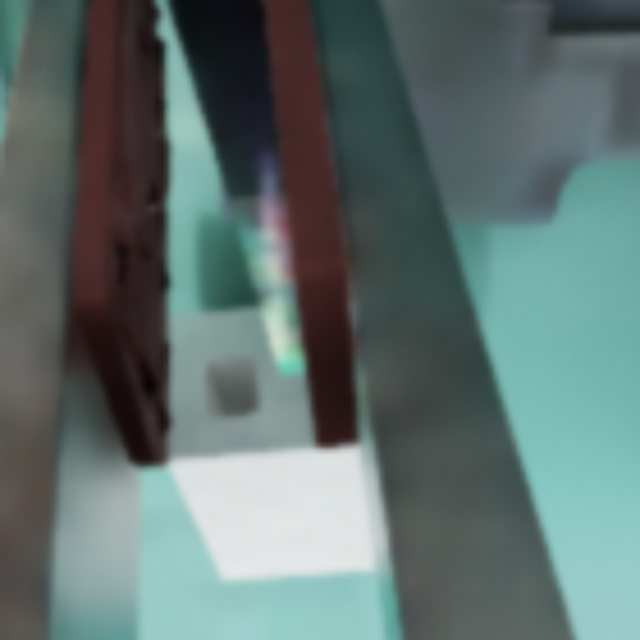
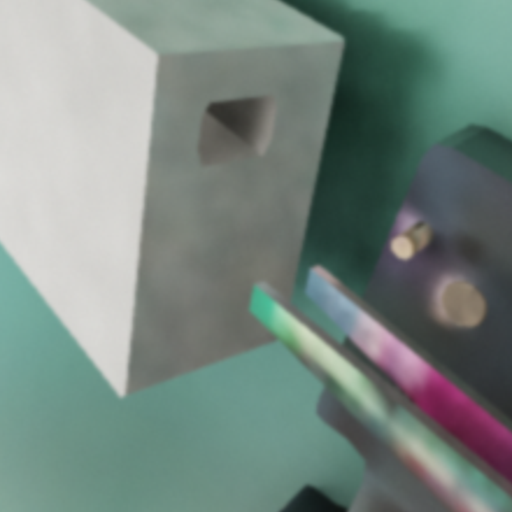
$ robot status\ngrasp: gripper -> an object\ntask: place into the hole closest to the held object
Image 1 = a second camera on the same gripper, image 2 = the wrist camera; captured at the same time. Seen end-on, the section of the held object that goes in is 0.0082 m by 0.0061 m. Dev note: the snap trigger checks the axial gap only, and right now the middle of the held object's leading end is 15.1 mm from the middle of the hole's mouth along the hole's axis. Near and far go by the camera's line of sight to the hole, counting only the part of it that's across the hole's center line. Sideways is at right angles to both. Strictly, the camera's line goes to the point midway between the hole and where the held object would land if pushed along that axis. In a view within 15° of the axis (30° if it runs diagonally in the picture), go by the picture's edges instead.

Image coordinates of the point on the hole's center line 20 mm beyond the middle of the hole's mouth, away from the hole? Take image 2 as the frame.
[356, 222]
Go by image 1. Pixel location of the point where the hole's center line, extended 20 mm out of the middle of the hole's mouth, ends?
[210, 317]
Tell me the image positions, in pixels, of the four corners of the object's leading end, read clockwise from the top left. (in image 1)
[276, 321], [300, 319], [305, 373], [280, 375]
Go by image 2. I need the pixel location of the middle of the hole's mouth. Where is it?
[237, 130]
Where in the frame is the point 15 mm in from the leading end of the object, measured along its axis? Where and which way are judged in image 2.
[384, 375]
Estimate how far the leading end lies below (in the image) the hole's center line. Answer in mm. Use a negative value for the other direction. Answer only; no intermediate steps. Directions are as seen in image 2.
9
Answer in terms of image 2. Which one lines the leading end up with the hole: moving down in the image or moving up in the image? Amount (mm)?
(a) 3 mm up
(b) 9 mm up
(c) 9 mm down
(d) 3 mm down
b
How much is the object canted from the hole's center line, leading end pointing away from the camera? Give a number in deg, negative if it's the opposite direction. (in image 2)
-1
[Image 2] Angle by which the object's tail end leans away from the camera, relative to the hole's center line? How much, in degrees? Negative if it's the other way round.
1
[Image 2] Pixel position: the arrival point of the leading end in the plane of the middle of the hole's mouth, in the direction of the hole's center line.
[204, 213]
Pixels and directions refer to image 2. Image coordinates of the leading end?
[284, 286]
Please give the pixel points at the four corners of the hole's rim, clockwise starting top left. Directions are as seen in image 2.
[203, 103], [279, 94], [268, 155], [195, 168]
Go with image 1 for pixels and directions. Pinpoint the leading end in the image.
[290, 346]
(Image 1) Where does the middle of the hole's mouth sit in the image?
[231, 386]
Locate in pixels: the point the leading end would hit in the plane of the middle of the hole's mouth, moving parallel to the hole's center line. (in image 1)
[301, 398]
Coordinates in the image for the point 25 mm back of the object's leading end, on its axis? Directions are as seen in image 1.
[269, 237]
